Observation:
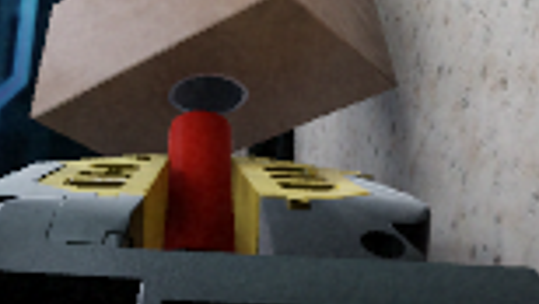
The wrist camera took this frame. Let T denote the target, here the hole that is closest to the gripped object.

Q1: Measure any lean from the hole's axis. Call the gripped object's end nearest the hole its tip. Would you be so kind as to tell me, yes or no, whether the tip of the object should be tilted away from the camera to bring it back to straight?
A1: No
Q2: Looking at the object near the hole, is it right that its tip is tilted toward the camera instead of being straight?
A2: No
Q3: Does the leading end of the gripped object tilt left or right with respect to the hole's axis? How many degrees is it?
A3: right, 1 degree
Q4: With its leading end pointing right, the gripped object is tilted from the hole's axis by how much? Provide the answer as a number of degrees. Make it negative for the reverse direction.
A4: +1
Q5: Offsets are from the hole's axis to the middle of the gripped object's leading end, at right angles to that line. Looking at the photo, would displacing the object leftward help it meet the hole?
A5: No
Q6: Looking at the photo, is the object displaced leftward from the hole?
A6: Yes
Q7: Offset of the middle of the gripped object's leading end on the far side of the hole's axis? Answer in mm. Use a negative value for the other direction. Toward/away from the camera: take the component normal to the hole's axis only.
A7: -1.1
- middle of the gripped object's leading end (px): (201, 129)
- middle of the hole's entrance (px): (208, 95)
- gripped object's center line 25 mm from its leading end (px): (199, 230)
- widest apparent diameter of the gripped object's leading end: 62 px
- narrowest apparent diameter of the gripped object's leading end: 37 px
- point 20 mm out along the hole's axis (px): (209, 170)
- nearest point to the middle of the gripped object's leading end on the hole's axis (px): (208, 131)
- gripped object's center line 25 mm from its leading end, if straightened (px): (202, 235)
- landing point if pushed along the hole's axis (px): (200, 93)
